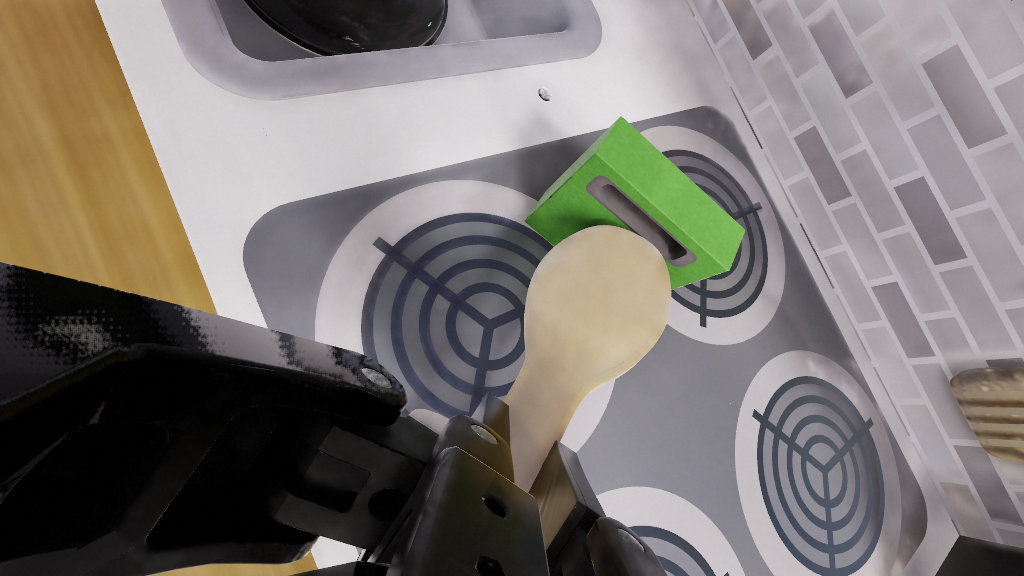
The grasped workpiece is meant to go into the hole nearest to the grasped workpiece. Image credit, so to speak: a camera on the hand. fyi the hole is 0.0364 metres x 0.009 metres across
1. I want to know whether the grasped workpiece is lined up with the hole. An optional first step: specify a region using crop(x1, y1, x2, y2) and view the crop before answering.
crop(480, 110, 870, 500)
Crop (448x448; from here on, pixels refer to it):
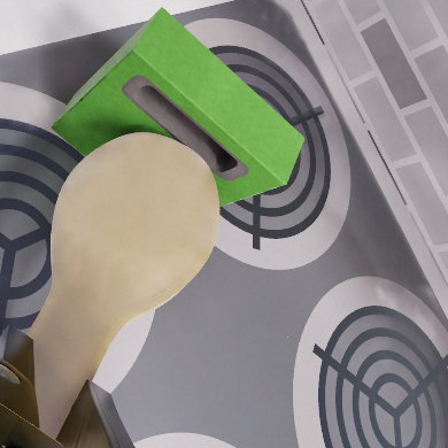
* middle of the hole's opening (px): (185, 130)
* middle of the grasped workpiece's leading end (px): (175, 143)
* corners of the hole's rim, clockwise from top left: (129, 96), (147, 82), (241, 164), (219, 174)
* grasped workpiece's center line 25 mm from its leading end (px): (140, 207)
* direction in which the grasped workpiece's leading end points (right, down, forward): [0.51, -0.77, 0.40]
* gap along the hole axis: 1 mm
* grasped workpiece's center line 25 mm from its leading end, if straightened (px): (140, 206)
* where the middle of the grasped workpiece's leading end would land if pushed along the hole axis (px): (176, 142)
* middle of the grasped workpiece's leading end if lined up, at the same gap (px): (184, 131)
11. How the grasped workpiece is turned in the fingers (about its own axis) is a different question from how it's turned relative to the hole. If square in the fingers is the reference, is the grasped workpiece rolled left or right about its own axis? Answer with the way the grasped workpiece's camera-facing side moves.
left
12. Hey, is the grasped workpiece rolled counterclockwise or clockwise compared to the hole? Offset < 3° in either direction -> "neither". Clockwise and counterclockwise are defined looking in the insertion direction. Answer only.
counterclockwise
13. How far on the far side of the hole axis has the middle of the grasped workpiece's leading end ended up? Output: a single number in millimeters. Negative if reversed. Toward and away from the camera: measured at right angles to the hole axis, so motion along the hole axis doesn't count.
7
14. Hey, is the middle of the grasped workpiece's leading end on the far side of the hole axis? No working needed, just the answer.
yes
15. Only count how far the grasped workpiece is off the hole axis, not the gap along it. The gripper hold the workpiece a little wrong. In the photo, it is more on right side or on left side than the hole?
Left side
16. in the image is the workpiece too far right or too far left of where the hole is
too far left
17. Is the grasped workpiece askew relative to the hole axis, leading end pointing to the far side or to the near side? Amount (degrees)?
1° to the near side
